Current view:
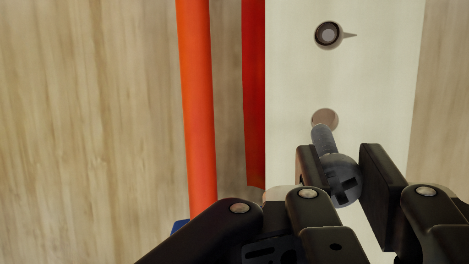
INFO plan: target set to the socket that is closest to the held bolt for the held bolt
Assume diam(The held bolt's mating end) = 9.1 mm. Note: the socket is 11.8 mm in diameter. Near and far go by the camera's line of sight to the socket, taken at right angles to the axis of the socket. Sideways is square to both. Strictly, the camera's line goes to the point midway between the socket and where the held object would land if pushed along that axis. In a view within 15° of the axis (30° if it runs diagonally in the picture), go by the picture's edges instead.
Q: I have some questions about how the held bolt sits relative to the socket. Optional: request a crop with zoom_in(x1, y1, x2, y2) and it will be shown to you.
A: zoom_in(260, 70, 360, 170)
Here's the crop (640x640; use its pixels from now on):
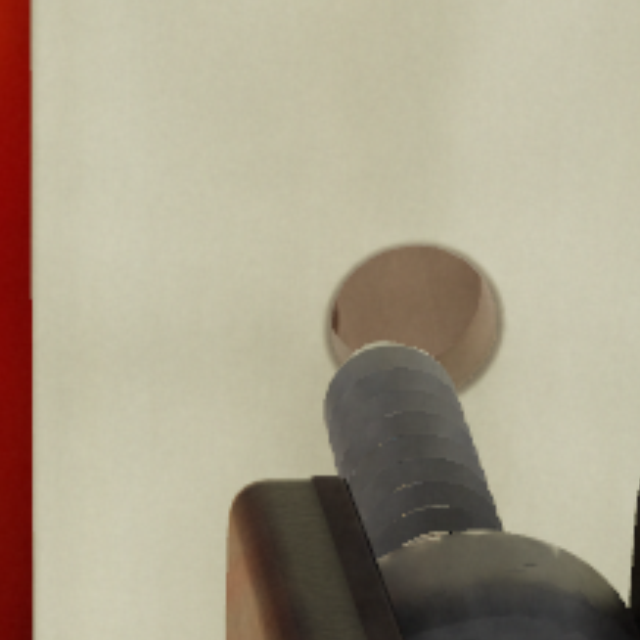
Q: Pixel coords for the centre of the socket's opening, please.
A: (414, 326)
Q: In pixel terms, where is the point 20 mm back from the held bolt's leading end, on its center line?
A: (419, 507)
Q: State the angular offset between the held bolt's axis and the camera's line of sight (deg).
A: 26
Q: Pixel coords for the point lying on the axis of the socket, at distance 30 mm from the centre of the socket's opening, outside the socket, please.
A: (469, 482)
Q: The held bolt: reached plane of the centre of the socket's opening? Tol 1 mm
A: no
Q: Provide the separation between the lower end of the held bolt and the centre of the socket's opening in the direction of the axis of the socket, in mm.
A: 13
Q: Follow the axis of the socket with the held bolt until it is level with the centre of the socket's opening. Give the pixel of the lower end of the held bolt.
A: (362, 315)
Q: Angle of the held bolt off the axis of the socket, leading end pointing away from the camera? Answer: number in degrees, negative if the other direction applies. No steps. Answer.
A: -4
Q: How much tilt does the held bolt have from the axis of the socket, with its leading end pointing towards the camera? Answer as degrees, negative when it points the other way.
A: 4
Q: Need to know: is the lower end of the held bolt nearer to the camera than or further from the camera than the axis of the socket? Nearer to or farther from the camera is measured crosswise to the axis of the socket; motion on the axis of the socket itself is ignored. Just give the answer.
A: nearer
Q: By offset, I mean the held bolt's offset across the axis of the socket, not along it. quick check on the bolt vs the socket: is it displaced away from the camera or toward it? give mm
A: toward the camera, 2 mm
